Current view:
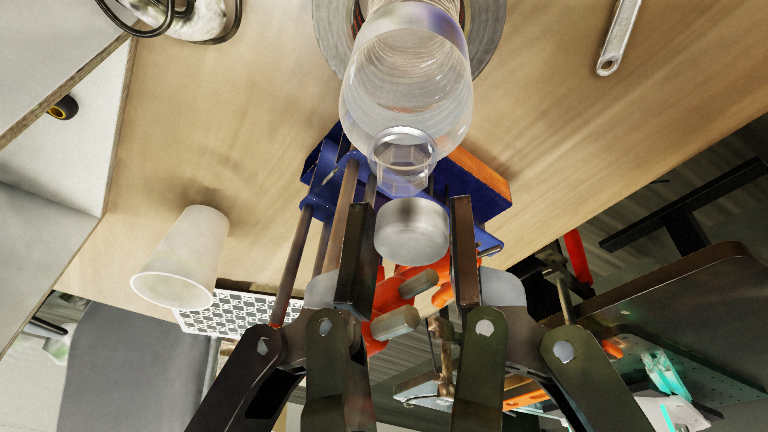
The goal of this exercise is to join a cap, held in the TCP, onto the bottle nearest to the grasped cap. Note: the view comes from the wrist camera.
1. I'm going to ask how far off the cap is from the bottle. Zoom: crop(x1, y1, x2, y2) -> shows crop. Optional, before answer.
crop(350, 130, 490, 270)
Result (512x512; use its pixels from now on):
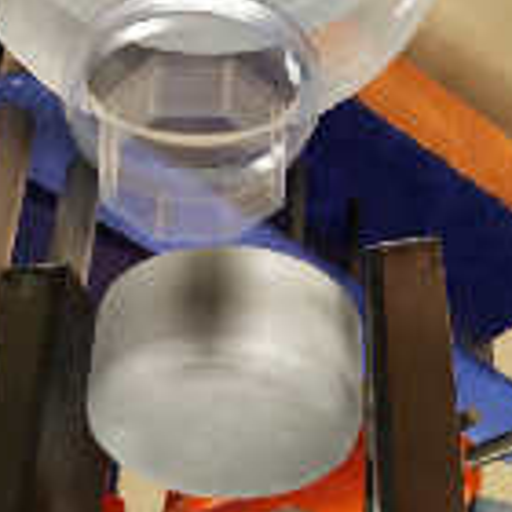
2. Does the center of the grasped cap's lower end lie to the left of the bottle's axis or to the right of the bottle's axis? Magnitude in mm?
Right, 4.2 mm
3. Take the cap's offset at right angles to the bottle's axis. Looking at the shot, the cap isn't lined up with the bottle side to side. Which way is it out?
Right
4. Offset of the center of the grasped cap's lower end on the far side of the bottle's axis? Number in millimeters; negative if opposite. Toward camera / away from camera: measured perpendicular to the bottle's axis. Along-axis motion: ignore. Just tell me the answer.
-0.3
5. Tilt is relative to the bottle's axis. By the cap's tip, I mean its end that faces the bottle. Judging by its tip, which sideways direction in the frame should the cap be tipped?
Left
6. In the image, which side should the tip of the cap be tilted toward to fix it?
Left
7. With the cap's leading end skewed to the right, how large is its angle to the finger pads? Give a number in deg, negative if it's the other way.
1
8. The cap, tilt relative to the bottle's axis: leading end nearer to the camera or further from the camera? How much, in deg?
Nearer, 4°
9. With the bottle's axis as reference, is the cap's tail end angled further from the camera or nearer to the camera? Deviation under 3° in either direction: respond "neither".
Further
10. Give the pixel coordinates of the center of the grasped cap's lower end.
(228, 333)
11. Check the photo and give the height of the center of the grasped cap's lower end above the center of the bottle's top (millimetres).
22.4 mm
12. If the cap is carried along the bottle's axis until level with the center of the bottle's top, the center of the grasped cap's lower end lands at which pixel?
(231, 177)
